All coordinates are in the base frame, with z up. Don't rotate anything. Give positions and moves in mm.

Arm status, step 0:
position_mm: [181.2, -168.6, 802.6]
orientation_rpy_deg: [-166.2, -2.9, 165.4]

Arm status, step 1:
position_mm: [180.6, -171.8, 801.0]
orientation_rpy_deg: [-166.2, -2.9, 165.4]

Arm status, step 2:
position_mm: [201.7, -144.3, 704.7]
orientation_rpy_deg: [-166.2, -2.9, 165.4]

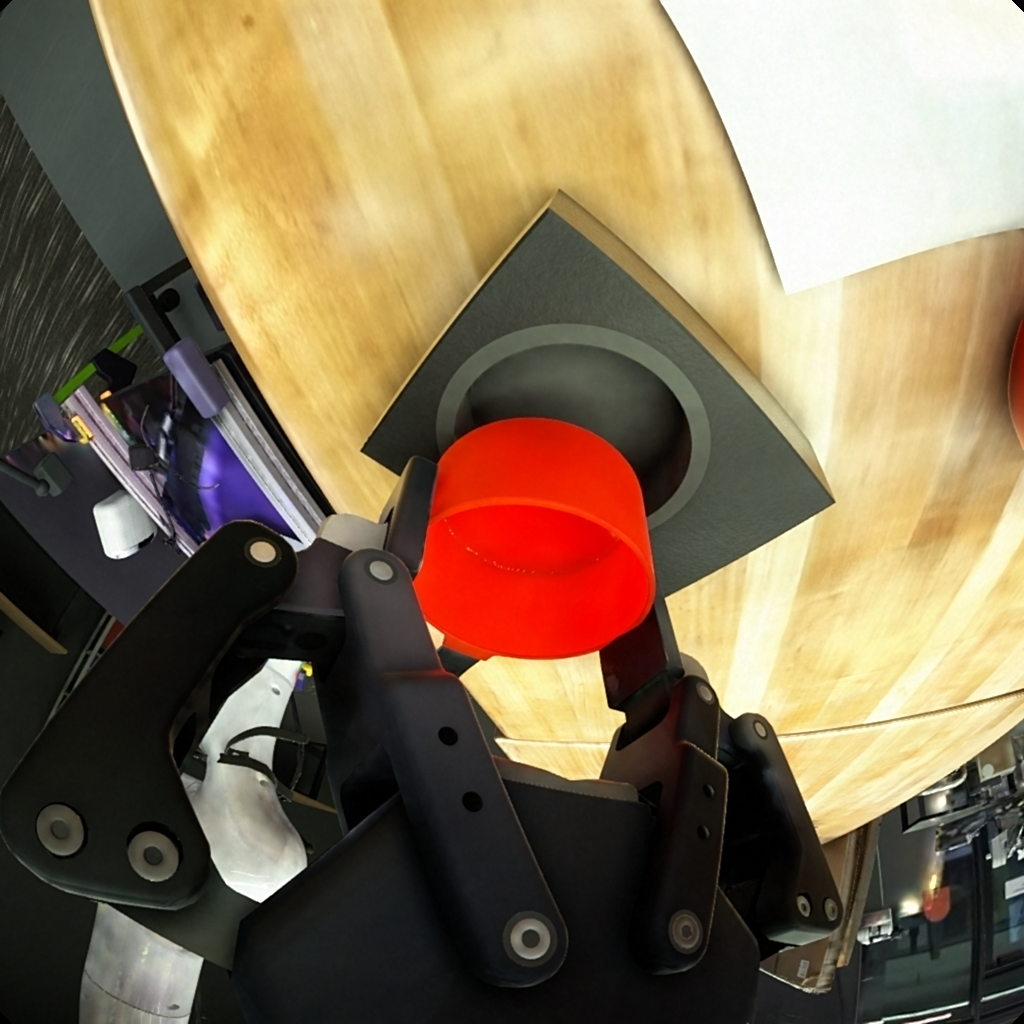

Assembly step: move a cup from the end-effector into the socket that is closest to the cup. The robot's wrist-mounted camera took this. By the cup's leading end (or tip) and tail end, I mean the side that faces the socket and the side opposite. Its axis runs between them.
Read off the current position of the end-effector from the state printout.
[201.7, -144.3, 704.7]
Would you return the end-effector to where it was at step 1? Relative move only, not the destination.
[-21.1, -27.5, 96.3]
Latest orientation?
[-166.2, -2.9, 165.4]
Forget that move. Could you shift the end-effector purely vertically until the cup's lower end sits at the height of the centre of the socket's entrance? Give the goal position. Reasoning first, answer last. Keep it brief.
Now at [201.7, -144.3, 704.7]
Move by [0.0, 0.0, -5.9]
x: 201.7 + 0.0 = 201.7
y: -144.3 + 0.0 = -144.3
z: 704.7 - 5.9 = 698.8
Answer: [201.7, -144.3, 698.8]
